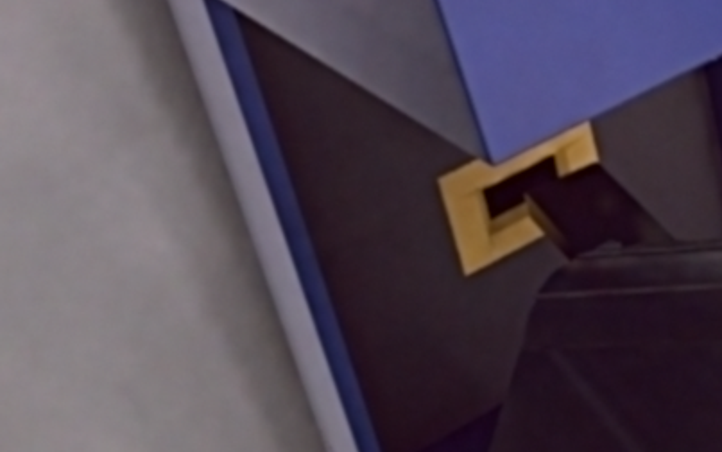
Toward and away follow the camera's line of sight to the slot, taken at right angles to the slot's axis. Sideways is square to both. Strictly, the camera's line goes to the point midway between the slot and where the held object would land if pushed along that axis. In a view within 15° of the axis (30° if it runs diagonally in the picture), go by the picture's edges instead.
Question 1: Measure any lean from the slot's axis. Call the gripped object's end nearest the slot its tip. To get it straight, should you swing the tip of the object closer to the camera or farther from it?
closer
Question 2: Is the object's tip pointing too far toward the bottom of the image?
No
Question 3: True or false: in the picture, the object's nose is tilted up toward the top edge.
True
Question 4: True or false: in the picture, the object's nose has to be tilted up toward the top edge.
False
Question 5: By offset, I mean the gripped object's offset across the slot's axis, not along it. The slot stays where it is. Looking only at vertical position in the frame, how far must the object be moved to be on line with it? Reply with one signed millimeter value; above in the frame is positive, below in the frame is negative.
-4 mm
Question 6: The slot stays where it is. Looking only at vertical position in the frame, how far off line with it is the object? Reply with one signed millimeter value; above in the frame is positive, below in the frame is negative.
+4 mm
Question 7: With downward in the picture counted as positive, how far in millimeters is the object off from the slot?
-4 mm
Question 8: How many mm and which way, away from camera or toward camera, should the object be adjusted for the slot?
9 mm away from the camera.
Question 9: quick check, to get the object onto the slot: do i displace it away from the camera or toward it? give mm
away from the camera, 9 mm
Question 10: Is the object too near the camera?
Yes
